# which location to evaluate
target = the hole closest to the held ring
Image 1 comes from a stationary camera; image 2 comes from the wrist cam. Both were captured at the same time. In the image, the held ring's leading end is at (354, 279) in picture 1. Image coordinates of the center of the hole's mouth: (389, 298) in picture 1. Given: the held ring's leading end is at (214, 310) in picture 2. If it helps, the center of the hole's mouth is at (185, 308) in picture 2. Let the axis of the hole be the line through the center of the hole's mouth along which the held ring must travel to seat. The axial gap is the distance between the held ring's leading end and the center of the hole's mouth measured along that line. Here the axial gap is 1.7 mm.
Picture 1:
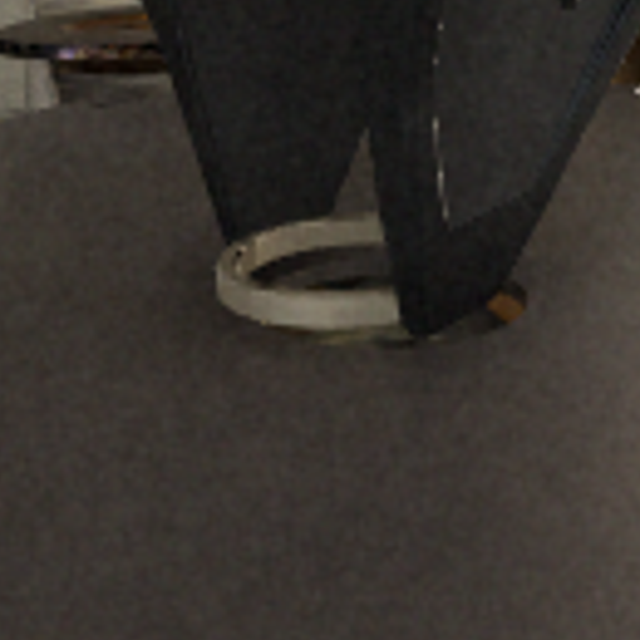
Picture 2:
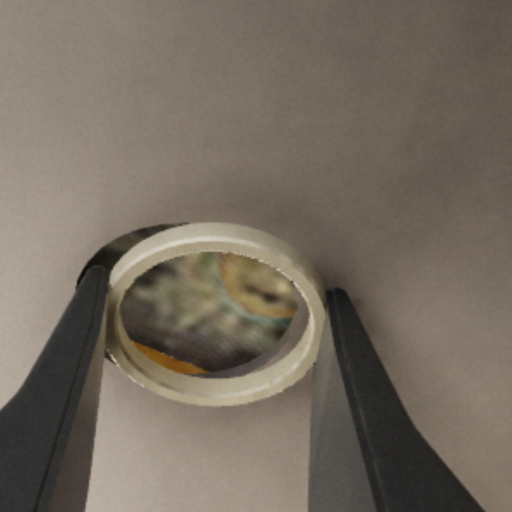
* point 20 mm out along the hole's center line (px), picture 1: (387, 120)
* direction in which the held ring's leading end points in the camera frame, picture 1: [-0.01, 0.90, 0.43]
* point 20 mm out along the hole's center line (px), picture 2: (176, 425)
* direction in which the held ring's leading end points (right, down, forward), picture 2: [0.02, -0.54, 0.84]
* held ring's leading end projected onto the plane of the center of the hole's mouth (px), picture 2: (215, 301)
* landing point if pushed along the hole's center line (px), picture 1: (354, 294)
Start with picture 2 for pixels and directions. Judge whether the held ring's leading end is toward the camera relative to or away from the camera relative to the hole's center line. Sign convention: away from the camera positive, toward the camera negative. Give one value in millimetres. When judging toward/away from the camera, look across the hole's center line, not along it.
-2
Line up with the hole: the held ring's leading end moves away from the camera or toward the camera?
away
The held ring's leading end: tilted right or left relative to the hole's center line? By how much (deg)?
left, 1°
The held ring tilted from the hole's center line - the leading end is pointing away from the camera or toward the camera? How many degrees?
away, 2°
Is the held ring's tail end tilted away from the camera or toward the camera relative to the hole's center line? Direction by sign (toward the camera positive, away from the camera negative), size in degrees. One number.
2
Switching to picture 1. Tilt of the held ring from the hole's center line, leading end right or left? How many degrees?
right, 2°
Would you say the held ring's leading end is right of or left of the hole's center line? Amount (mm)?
left, 4 mm
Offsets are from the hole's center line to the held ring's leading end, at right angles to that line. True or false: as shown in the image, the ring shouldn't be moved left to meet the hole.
True
